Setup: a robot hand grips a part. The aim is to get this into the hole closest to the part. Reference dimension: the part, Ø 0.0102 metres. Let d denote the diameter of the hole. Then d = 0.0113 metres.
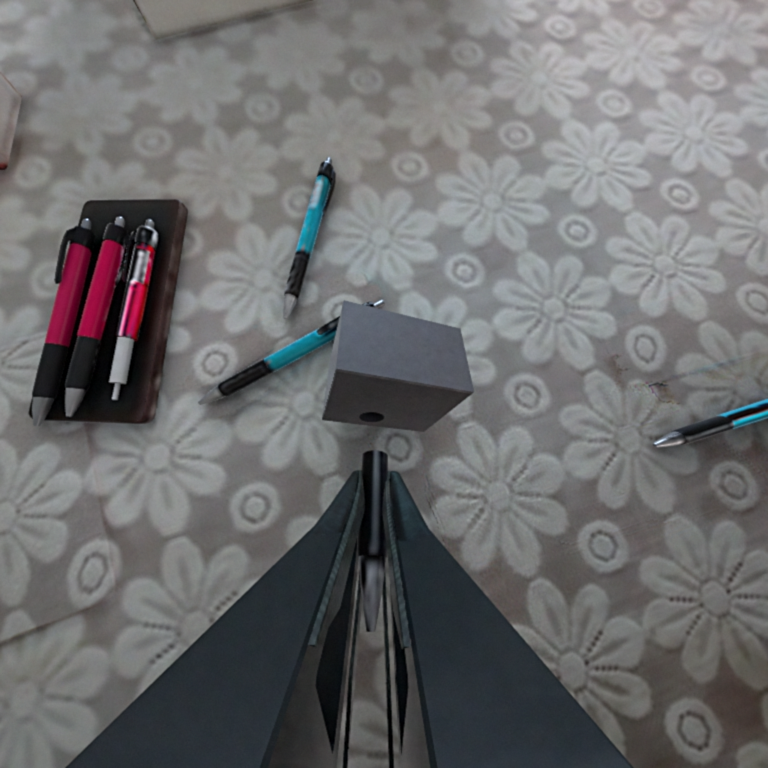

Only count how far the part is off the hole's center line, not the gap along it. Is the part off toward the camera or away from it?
toward

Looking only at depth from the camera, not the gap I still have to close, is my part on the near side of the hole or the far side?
It's on the near side.

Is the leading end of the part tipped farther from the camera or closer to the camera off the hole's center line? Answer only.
Farther

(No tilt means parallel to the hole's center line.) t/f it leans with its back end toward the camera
true

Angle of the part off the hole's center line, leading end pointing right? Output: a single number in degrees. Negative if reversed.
1

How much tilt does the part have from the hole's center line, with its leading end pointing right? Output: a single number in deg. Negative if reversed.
1
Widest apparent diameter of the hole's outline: 25 px
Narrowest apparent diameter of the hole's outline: 10 px
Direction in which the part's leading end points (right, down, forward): [0.00, -0.76, 0.64]
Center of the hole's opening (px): (371, 417)
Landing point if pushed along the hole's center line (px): (375, 412)
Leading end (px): (374, 455)
